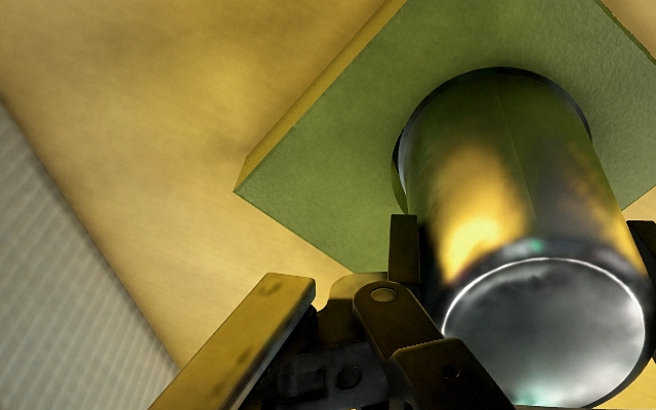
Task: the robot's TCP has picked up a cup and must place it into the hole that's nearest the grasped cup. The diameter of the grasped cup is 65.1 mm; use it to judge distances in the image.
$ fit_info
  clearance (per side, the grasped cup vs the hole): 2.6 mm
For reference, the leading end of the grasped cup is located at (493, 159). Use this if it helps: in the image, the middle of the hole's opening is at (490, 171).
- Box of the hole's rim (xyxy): [390, 78, 592, 250]
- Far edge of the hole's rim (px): (510, 247)
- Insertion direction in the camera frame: [0.01, -0.54, 0.84]
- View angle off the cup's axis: 26 degrees
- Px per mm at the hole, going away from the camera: 2.4
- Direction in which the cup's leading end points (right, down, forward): [0.03, -0.46, 0.89]
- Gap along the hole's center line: 3.6 mm
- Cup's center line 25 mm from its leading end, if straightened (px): (504, 201)
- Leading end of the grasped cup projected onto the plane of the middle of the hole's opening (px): (492, 154)
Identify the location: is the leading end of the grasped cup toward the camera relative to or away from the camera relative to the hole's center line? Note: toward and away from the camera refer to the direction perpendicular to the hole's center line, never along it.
Toward
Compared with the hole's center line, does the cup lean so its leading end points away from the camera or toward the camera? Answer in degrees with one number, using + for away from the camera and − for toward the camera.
6
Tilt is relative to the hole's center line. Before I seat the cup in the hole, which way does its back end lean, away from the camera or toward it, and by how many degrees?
Toward the camera, by 6 degrees.
